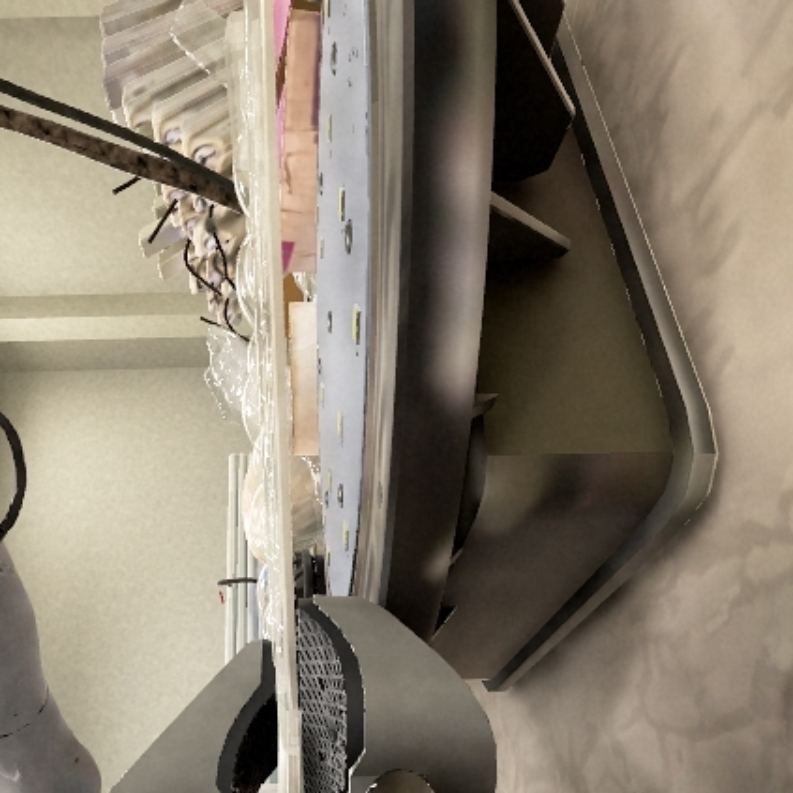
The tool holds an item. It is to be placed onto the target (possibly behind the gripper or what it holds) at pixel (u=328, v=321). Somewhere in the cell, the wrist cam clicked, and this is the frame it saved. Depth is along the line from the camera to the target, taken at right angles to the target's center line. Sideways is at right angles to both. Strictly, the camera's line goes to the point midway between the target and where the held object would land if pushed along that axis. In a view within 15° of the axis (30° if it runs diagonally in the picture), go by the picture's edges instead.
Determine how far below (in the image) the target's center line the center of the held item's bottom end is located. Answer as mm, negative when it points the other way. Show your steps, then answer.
Leading end at (286, 396), target at (328, 321)
Gap along the axis ≈ 11.4 mm
Pushed straight on, it lands at (326, 395)
Its miss has a component of 72.9 px toward the bottom of the picture
Scale that way ≈ 3.89 px/mm
Offset = 72.9 / 3.89 = 18.7 mm
Answer: 18.7
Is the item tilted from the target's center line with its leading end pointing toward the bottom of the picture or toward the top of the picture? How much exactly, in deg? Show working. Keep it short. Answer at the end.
Leading end at (286, 396)
10 mm back along its center line: (251, 397)
If it were straight, that would be at (251, 397)
The difference has a component of 0.4 px toward the bottom of the picture
At about 3.67 px/mm, that's 0.4 / 3.67 = 0.1 mm
Its rear end leans asin(0.1 / 10) = 1° that way, so its leading end points toward the top of the picture
Answer: 1 degree up
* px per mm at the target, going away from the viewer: 0.3
